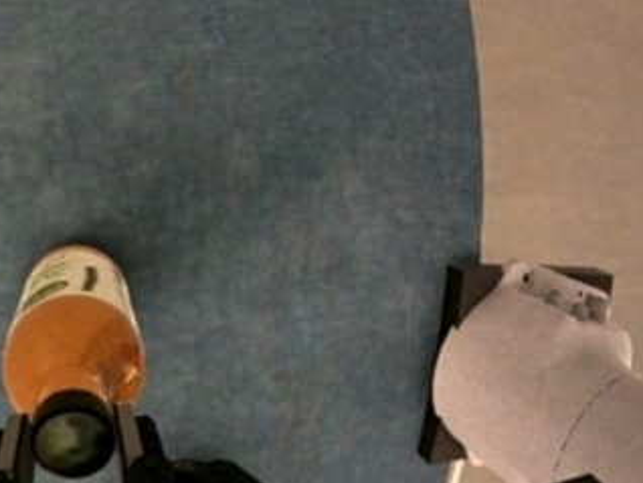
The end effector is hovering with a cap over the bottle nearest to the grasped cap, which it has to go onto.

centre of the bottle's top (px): (71, 417)
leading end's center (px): (72, 424)
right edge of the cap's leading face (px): (114, 425)
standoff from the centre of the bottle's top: 0.81 cm
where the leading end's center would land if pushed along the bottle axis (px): (73, 414)
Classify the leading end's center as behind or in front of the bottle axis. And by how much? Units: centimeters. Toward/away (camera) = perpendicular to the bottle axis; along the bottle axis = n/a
0.17 cm in front
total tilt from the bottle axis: 1 degree
